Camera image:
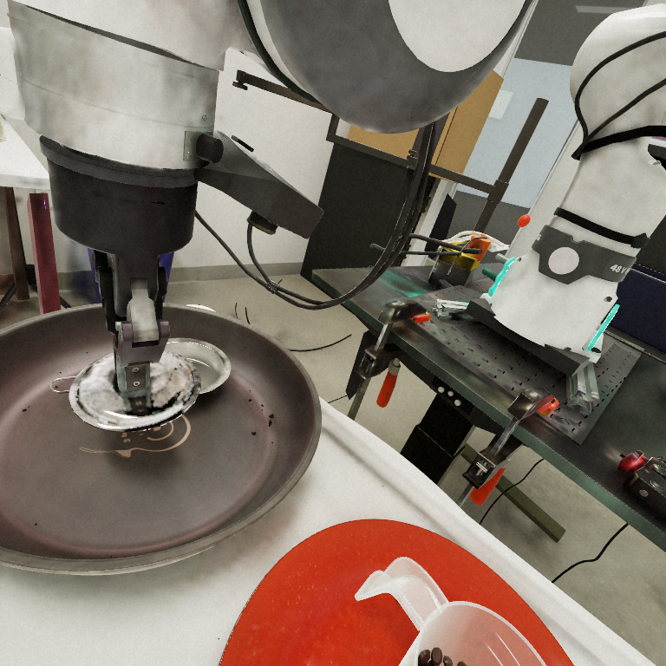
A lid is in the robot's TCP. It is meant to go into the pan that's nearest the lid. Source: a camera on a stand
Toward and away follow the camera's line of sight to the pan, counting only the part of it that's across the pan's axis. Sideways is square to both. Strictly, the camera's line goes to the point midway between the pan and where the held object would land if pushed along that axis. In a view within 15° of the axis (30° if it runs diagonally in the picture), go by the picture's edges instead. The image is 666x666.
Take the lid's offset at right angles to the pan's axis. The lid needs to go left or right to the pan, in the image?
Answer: Right
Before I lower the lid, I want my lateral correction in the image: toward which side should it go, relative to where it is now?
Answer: The right.
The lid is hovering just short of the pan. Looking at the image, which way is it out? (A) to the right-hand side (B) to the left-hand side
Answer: B
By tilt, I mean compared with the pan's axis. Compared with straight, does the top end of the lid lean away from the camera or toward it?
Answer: toward
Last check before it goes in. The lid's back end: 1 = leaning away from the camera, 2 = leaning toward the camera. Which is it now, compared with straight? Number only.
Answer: 2
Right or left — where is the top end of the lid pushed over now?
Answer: It is pushed over to the left.
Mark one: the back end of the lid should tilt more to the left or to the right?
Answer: right
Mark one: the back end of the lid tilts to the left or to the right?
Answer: left
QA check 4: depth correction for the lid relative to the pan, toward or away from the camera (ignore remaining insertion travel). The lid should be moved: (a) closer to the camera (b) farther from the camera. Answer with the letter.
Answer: b
